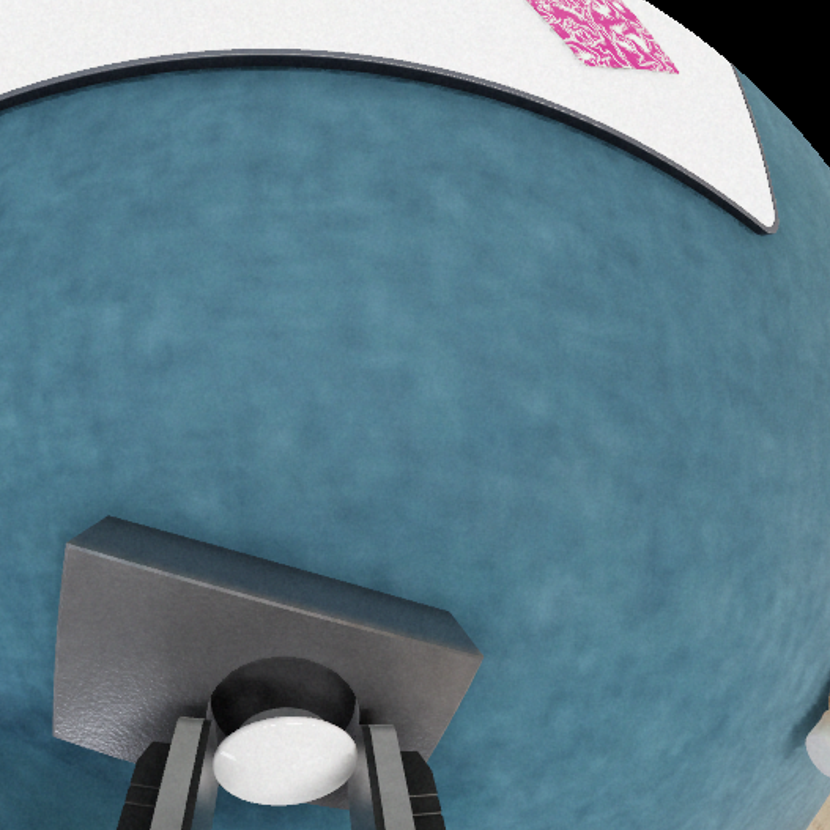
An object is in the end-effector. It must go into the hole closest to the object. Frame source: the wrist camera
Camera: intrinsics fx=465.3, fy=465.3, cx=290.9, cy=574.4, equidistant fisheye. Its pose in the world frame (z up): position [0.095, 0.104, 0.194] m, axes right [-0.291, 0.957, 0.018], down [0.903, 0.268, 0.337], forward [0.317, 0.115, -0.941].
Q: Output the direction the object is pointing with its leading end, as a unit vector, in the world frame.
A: [-0.16, -0.12, -0.98]
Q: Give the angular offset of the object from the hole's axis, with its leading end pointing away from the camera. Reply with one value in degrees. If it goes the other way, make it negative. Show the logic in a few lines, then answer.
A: Leading end at (283, 738)
10 mm back along its center line: (287, 777)
If it were straight, that would be at (283, 771)
The difference has a component of 6.9 px away from the camera
At about 3.64 px/mm, that's 6.9 / 3.64 = 1.9 mm
Its back end leans asin(1.9 / 10) = 11° that way, so its leading end points toward the camera
Answer: -11
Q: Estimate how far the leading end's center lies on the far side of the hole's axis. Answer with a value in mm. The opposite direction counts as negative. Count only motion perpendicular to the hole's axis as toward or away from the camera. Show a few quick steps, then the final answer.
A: Leading end at (283, 738), hole at (283, 722)
Gap along the axis ≈ 4.8 mm
Pushed straight in, it lands at (282, 724)
Its miss has a component of 2.1 px away from the camera
Scale that way ≈ 3.6 px/mm
Offset = 2.1 / 3.6 = 0.6 mm
Answer: +0.6
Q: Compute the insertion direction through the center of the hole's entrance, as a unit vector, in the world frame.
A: [0.00, 0.00, -1.00]
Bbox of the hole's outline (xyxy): [206, 656, 359, 776]
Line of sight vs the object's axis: 51°
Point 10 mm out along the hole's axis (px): (283, 752)
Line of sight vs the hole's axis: 38°
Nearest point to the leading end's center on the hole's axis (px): (283, 736)
